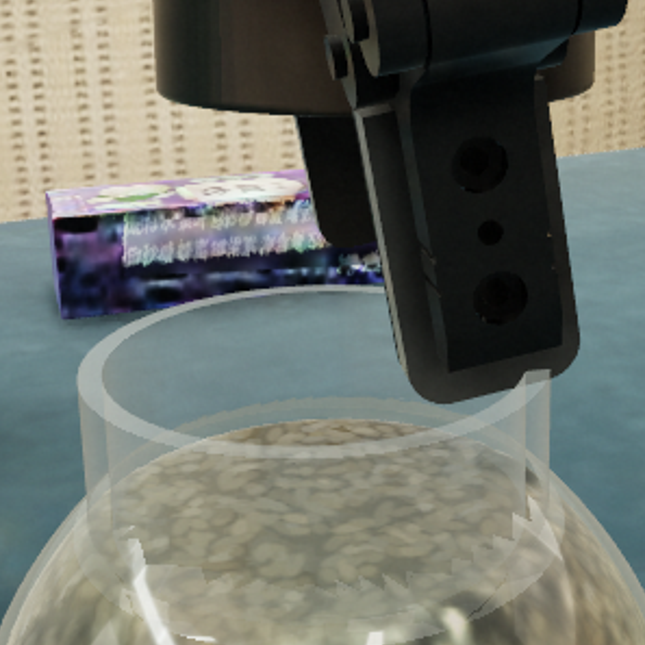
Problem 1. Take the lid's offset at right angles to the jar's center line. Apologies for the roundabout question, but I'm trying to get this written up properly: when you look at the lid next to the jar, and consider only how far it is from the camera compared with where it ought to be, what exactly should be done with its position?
Move it closer to the camera
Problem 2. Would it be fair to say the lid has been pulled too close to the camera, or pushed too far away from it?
pushed
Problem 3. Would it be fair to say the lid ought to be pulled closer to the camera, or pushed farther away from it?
pulled
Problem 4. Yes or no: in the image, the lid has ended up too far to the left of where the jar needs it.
No
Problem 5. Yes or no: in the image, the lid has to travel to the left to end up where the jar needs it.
Yes
